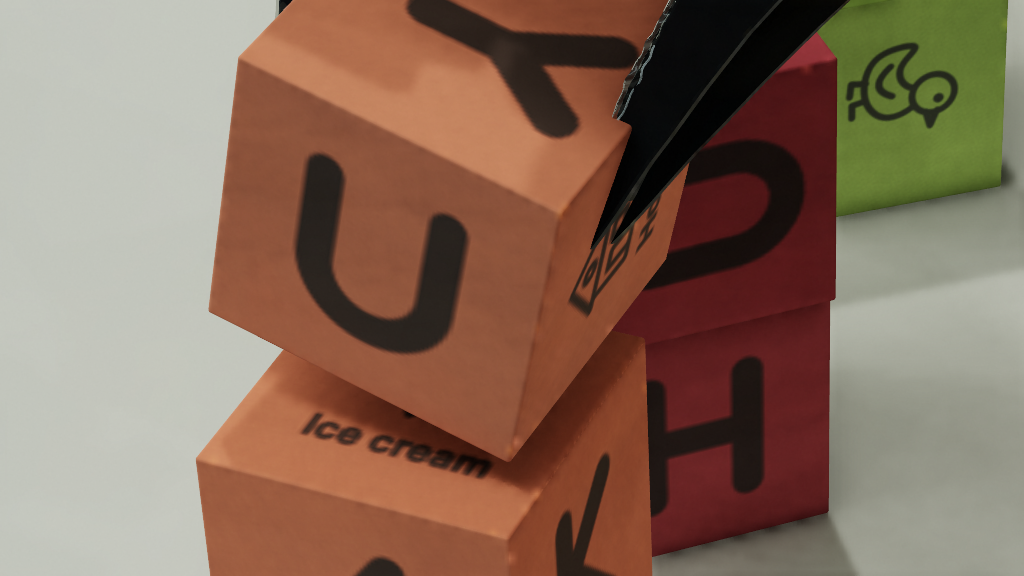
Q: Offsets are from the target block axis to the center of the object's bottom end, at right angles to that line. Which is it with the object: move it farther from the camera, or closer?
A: Move it closer to the camera, 8 mm.
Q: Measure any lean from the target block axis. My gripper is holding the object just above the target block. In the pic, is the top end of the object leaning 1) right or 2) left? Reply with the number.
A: 1
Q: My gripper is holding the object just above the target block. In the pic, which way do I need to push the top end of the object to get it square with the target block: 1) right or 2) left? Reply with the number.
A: 2
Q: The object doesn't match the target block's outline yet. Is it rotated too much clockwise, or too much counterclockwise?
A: It's rotated too much clockwise.
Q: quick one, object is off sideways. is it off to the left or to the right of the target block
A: to the right
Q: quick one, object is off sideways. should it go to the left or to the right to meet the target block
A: to the left
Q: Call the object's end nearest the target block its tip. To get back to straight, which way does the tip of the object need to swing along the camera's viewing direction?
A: Toward the camera
